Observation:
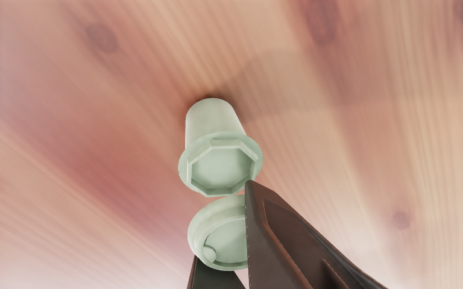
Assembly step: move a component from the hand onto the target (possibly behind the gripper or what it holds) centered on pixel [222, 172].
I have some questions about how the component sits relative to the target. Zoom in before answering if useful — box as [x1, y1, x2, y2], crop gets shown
[130, 89, 330, 289]
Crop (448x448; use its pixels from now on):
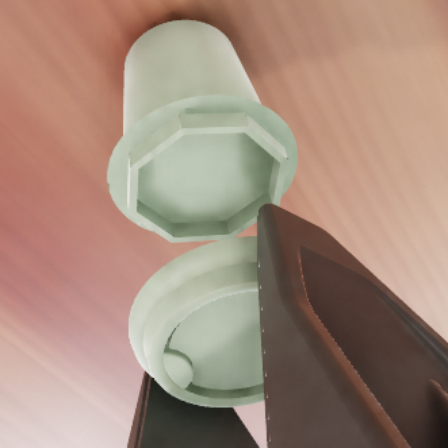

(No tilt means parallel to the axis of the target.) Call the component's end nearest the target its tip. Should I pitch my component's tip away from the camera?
No.

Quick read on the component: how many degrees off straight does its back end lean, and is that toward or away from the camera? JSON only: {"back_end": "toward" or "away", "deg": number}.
{"back_end": "toward", "deg": 4}

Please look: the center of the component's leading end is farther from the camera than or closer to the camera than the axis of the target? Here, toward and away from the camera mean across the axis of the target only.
farther

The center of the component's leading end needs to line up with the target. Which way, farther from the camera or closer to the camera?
closer

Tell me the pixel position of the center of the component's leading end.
(236, 314)

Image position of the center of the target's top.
(208, 187)

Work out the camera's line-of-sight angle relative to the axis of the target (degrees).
45

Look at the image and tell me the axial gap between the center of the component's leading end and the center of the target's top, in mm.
22.1

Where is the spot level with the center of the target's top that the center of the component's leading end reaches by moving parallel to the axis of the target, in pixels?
(215, 219)

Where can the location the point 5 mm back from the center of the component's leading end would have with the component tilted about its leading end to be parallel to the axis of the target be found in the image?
(242, 339)
